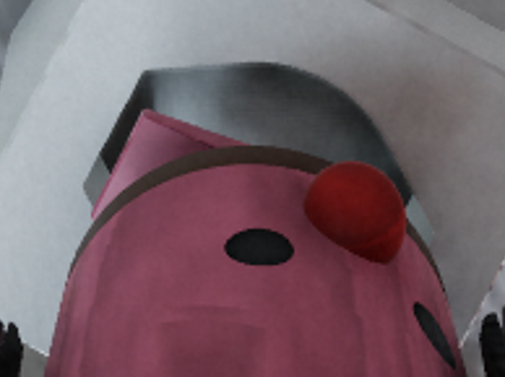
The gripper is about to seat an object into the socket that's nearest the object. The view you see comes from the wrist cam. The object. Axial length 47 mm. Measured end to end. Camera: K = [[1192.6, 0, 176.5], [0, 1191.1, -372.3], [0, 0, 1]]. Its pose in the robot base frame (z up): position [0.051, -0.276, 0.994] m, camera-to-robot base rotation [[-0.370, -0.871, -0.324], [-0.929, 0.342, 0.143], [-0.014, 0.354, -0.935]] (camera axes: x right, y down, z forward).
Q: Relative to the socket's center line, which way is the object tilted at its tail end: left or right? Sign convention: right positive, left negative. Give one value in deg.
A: -1

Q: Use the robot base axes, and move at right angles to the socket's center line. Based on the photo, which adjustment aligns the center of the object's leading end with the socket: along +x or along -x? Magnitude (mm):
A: +x, 0.1 mm

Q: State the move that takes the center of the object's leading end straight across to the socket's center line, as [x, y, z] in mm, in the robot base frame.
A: [0.1, -0.5, -0.1]

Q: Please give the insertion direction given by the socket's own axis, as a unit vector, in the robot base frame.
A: [-0.38, 0.12, -0.92]

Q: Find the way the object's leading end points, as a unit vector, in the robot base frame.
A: [-0.27, 0.06, -0.96]

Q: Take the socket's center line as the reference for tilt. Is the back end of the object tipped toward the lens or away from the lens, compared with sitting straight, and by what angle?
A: Away from the lens, 8°

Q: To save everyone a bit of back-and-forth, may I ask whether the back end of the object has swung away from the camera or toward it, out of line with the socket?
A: Away

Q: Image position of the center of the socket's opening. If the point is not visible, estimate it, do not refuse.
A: (257, 209)

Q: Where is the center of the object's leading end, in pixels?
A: (252, 219)

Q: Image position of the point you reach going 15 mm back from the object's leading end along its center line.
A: (253, 321)

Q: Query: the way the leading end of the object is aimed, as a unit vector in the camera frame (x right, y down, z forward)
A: [0.06, -0.09, 0.99]

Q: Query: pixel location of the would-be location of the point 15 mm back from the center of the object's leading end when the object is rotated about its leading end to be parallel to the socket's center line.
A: (256, 297)

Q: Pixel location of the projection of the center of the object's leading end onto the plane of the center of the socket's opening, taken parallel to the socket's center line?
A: (252, 212)
